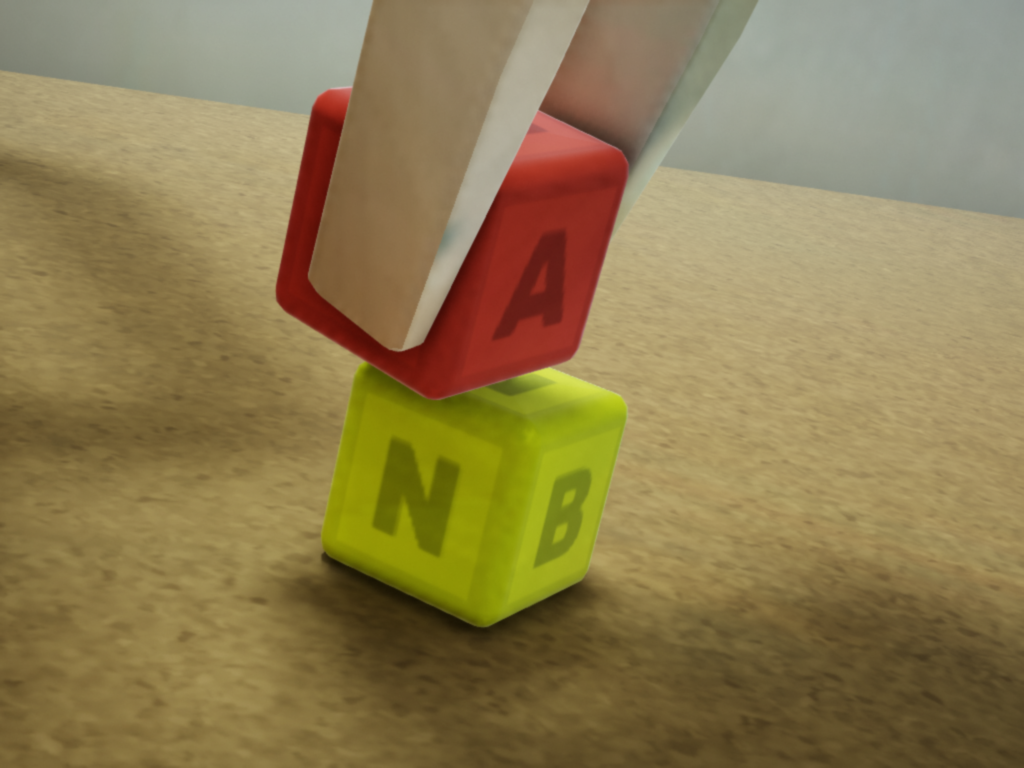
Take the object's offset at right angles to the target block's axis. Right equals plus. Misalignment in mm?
-12.3 mm
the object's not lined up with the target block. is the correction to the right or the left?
to the right
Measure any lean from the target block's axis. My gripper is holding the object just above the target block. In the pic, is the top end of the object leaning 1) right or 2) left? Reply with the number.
1
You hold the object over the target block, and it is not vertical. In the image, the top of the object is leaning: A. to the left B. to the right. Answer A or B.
B
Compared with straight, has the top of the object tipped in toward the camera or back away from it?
It has tipped 8 degrees in toward the camera.
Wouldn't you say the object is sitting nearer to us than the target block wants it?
Yes
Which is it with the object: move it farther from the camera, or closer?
Move it farther from the camera, 18.8 mm.
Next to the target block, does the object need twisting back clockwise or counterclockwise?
counterclockwise
